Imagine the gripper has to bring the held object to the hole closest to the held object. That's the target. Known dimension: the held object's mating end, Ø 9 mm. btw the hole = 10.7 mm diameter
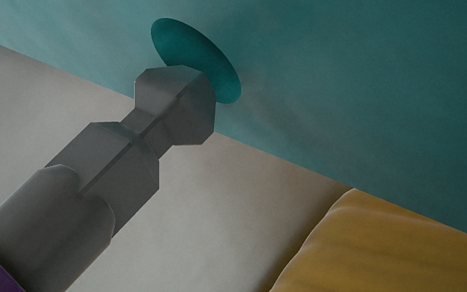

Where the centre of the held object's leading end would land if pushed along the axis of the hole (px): [205, 73]
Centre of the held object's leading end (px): [200, 79]
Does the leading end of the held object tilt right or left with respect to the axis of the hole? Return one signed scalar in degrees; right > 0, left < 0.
2
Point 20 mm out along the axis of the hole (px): [47, 218]
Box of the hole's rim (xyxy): [150, 18, 241, 103]
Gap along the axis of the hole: 0.8 mm
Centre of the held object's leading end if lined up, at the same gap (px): [189, 67]
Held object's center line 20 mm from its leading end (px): [47, 232]
